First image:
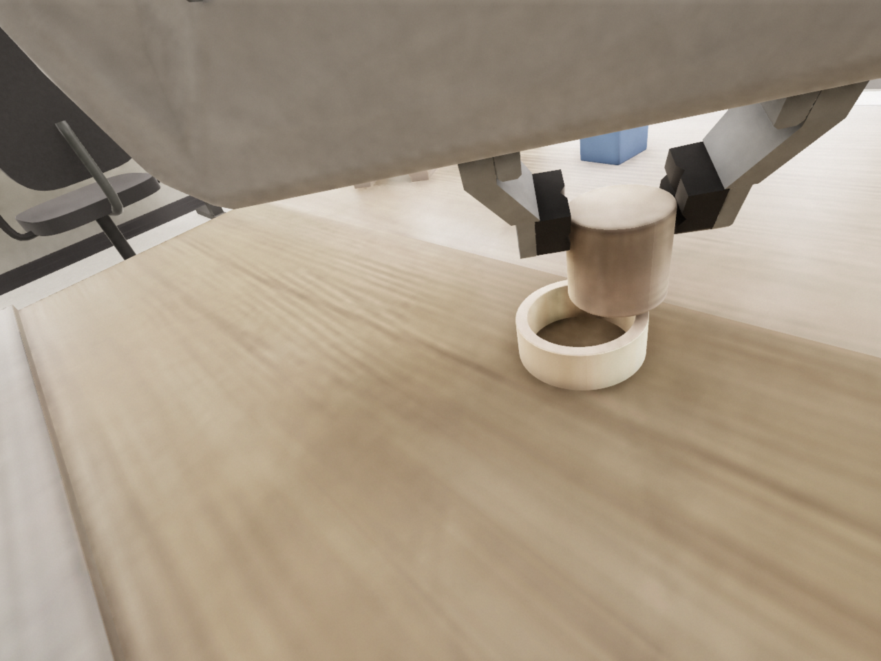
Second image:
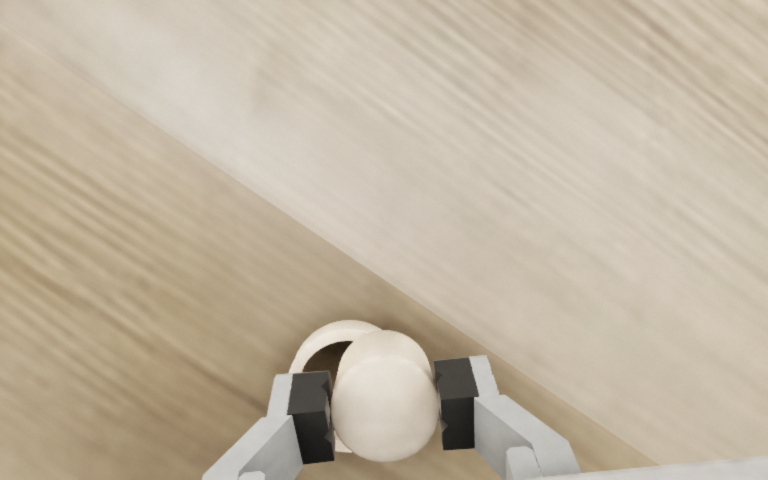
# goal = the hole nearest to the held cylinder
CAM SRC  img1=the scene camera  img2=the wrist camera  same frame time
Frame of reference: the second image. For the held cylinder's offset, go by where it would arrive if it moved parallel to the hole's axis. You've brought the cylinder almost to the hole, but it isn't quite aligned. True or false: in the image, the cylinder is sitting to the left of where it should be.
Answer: False
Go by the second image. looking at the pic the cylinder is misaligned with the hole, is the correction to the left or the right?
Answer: to the left
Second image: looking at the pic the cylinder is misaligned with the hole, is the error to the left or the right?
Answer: to the right
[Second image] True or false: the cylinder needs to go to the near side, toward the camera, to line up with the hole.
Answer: False
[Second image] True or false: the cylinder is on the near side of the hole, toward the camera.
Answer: True
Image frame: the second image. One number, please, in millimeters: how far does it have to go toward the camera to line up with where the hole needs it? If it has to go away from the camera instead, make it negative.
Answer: -7.2 mm
